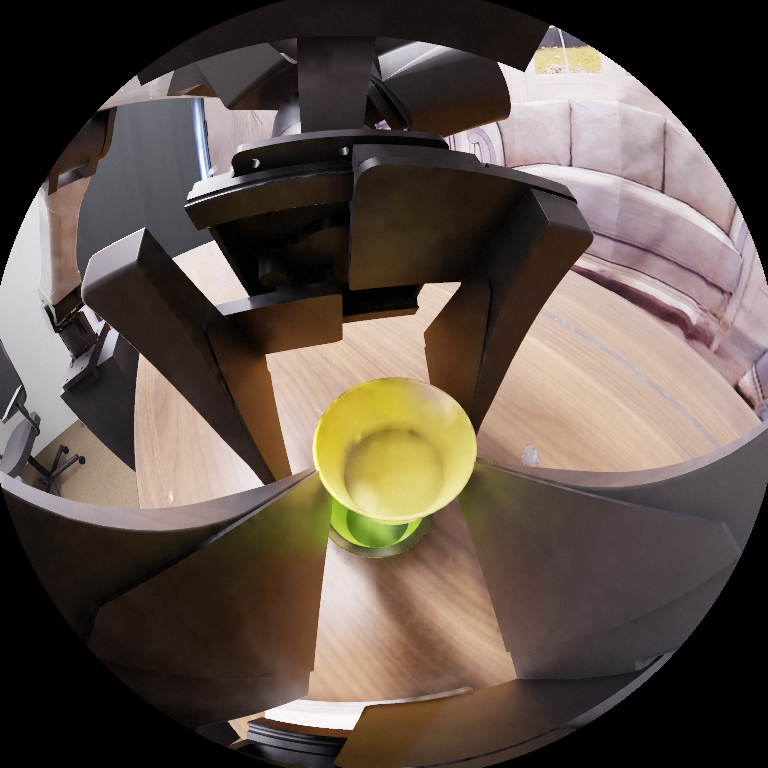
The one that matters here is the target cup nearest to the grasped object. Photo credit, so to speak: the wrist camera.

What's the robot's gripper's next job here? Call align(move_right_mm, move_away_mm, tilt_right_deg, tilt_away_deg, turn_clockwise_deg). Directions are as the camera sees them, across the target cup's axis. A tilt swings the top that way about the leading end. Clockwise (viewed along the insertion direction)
align(-8.6, -2.4, 1, 3, 0)

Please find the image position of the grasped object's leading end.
(394, 472)

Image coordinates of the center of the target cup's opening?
(375, 498)

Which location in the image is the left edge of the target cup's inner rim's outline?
(324, 498)

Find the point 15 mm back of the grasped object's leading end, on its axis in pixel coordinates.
(394, 456)

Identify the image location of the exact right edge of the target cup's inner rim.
(426, 495)

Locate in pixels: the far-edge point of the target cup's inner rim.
(374, 454)

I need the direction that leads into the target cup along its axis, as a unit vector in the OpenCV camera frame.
[0.01, 0.70, 0.72]

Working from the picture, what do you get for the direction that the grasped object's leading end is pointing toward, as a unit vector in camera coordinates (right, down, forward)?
[0.02, 0.66, 0.75]

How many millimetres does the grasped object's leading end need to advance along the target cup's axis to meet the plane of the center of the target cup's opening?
22.3 mm

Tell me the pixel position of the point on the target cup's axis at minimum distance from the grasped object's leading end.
(372, 479)

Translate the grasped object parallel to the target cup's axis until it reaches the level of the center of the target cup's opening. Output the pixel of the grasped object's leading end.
(393, 493)
